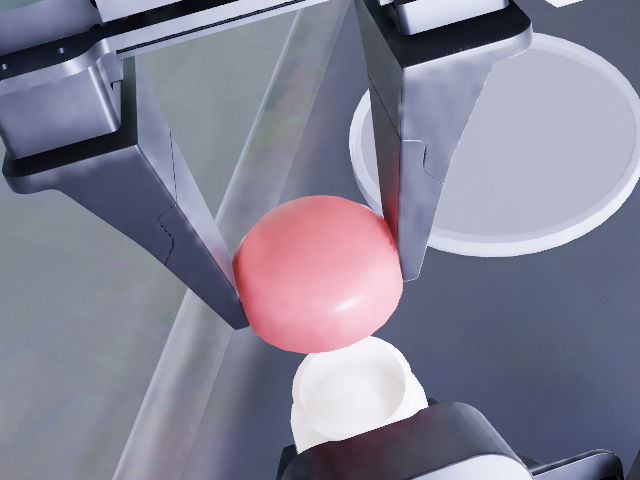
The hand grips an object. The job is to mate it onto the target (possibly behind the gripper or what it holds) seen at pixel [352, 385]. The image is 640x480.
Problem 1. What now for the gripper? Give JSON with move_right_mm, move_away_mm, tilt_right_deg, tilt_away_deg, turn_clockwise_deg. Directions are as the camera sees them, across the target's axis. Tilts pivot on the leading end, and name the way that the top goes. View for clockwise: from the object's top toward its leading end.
{"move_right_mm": 1.6, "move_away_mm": -7.6, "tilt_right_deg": 1, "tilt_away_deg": -5, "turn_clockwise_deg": 0}
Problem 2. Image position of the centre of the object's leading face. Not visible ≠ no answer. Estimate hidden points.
(321, 288)
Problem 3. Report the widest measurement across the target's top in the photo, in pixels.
121 px
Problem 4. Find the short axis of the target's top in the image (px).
103 px
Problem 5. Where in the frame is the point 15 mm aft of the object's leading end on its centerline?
(311, 248)
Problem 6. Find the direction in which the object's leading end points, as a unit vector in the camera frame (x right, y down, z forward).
[0.18, 0.69, 0.71]
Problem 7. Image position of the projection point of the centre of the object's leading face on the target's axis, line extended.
(334, 310)
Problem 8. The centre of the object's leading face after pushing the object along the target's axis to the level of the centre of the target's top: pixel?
(341, 364)
